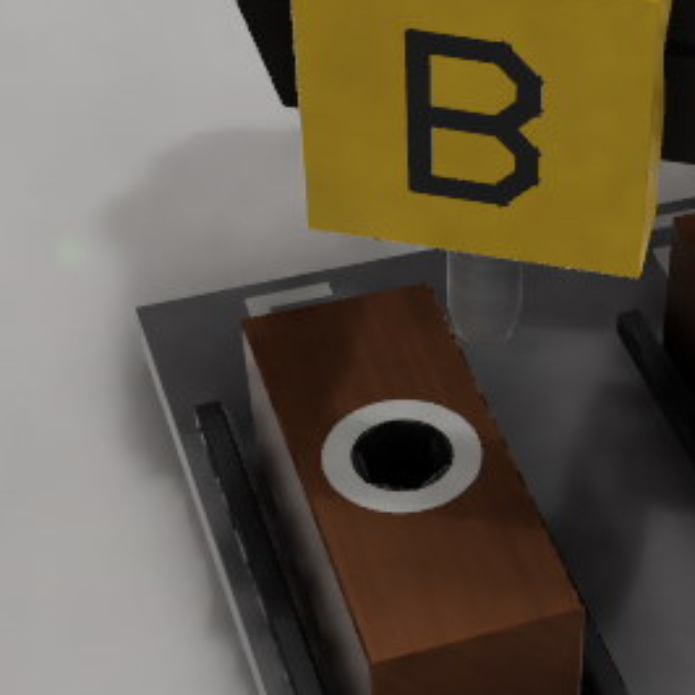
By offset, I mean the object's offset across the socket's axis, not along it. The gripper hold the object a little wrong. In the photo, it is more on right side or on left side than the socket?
Right side
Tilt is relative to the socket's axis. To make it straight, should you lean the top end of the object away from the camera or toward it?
toward
